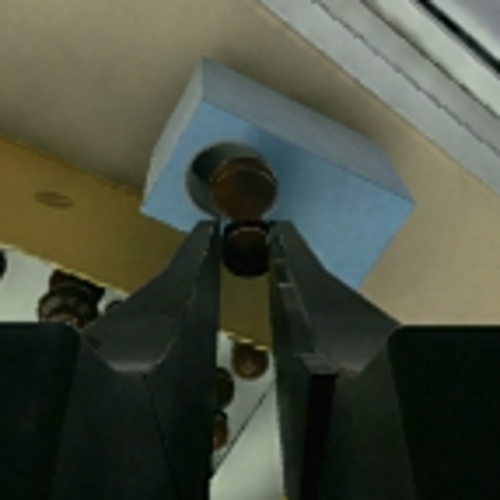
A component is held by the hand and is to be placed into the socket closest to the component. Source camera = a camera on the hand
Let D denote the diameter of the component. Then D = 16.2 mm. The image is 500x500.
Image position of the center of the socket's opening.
(227, 181)
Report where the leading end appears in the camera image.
(243, 178)
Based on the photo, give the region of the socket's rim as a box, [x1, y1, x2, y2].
[185, 143, 268, 218]
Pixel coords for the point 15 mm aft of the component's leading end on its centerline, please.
(246, 224)
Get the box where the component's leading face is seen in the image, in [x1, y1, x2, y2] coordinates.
[211, 154, 275, 201]
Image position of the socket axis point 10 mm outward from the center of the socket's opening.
(228, 199)
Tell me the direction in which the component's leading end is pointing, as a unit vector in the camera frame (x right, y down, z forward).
[-0.05, -0.63, 0.77]
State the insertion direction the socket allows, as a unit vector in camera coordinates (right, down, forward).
[-0.04, -0.36, 0.93]
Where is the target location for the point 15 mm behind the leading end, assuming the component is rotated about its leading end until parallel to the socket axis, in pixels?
(246, 207)
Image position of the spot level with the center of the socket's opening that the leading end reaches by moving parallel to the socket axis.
(242, 172)
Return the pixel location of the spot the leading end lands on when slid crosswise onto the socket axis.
(227, 187)
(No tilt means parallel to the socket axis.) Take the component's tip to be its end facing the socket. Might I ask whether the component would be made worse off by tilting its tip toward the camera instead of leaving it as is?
Yes
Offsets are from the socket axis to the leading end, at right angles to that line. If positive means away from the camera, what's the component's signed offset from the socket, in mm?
-2.0 mm
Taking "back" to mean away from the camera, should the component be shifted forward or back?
back
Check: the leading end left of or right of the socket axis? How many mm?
4.1 mm right
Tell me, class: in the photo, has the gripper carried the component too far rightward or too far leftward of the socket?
It has carried it too far rightward.
